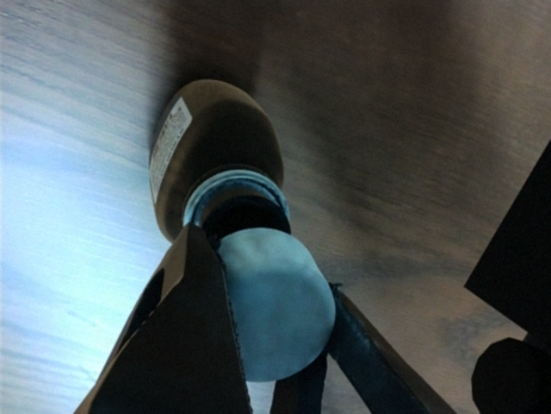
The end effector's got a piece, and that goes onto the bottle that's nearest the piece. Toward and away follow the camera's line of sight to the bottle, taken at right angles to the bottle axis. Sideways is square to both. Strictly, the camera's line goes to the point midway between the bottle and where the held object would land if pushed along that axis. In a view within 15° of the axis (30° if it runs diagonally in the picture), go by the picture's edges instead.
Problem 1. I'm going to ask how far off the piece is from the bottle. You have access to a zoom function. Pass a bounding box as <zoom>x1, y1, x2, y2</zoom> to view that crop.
<zoom>70, 144, 340, 414</zoom>
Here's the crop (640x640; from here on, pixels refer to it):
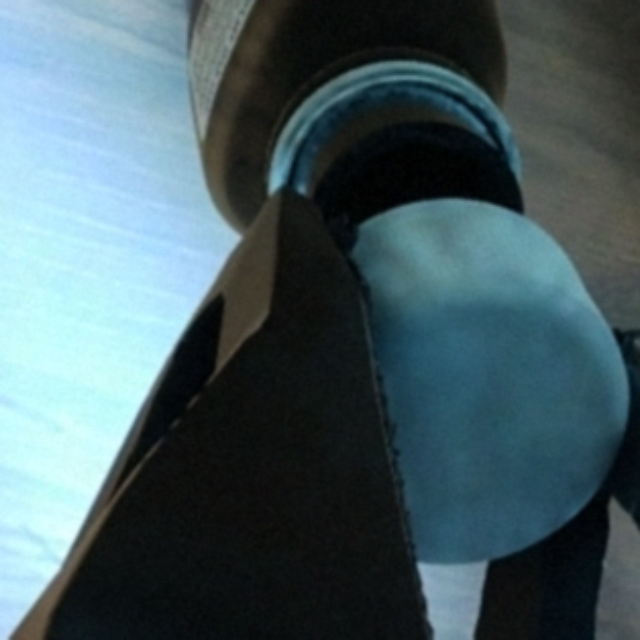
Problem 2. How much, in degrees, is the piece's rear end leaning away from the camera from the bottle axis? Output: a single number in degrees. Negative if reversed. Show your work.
If it were straight, the piece would be seen about 30° from end-on
It's seen about 31° from end-on
Its rear end leans 31 - 30 = 1° further from the camera, so its leading end points nearer to the camera
Answer: 1
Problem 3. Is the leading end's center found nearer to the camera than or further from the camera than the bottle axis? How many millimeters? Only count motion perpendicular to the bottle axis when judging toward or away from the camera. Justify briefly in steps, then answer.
Leading end at [436, 342], bottle at [416, 228]
Gap along the axis ≈ 23.2 mm
Pushed straight on, it lands at [394, 243]
Its miss has a component of 4.6 px further from the camera
Scale that way ≈ 8.32 px/mm
Offset = 4.6 / 8.32 = 0.6 mm
Answer: Further, 0.6 mm
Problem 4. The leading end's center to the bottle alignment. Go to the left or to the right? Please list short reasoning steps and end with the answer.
Leading end at [436, 342], bottle at [416, 228]
Gap along the axis ≈ 23.2 mm
Pushed straight on, it lands at [394, 243]
Its miss has a component of 26.1 px to the left
Scale that way ≈ 9.25 px/mm
Offset = 26.1 / 9.25 = 2.8 mm
Answer: Right
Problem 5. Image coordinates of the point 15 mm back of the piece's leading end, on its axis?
[471, 425]
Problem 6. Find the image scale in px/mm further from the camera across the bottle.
8.3
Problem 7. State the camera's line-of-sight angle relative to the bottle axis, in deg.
26°
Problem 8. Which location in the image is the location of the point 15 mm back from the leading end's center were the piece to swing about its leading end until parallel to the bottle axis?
[470, 424]
